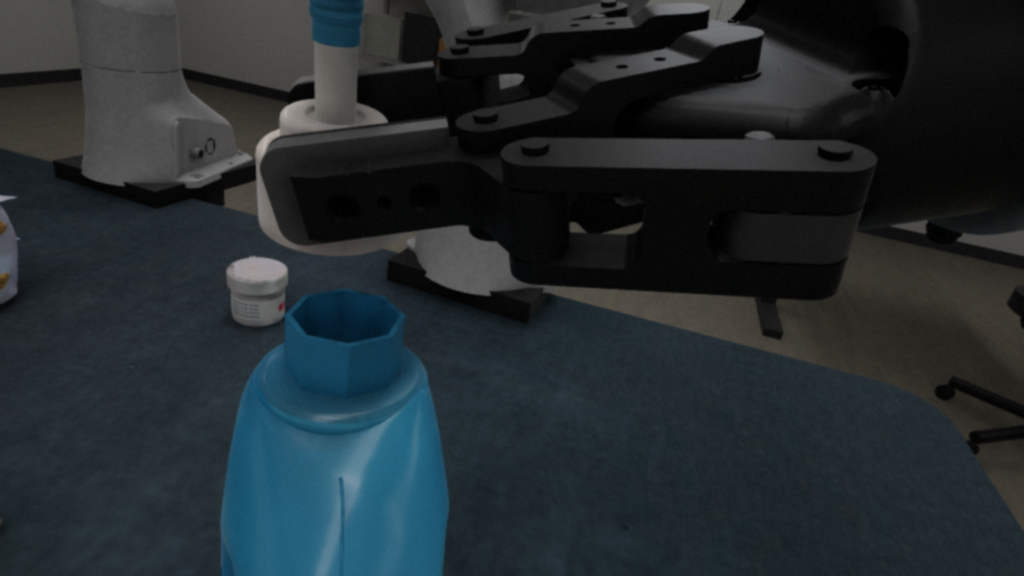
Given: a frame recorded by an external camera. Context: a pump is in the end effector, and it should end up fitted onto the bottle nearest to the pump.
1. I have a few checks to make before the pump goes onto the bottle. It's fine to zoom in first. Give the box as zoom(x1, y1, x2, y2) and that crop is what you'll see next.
zoom(60, 40, 530, 510)
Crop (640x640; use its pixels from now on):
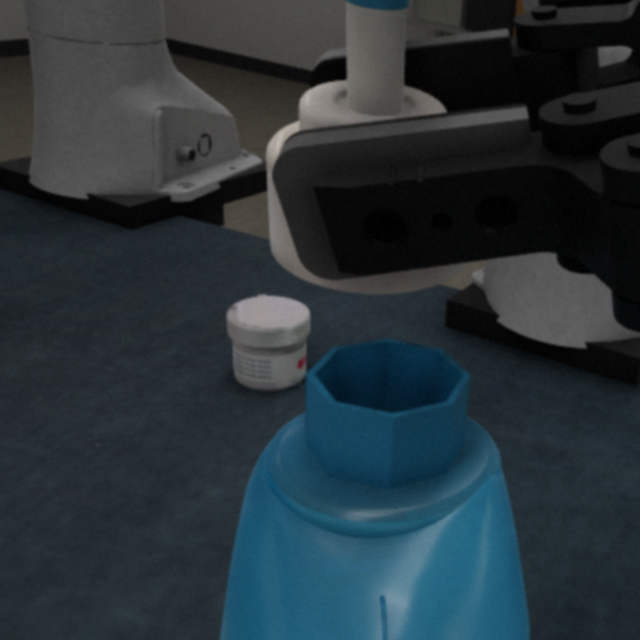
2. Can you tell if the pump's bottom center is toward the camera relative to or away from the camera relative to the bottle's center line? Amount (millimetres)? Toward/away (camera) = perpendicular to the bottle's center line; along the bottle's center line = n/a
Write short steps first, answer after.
Bottom at [374, 243], bottle at [390, 374]
Gap along the axis ≈ 23.0 mm
Pushed straight on, it lands at [370, 353]
Its miss has a component of 20.8 px away from the camera
Scale that way ≈ 2.52 px/mm
Offset = 20.8 / 2.52 = 8.3 mm
Final answer: away, 8.3 mm
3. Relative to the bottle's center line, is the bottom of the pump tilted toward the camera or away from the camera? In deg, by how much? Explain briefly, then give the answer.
If it were straight, the pump would be seen about 69° from end-on
It's seen about 62° from end-on
Its tail end leans 69 - 62 = 7° toward the camera, so its bottom points away from the camera
Final answer: away, 7 degrees
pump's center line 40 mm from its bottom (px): [376, 21]
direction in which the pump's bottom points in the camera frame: [-0.17, 0.82, 0.54]
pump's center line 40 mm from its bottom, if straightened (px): [381, 15]
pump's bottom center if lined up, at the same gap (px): [395, 262]
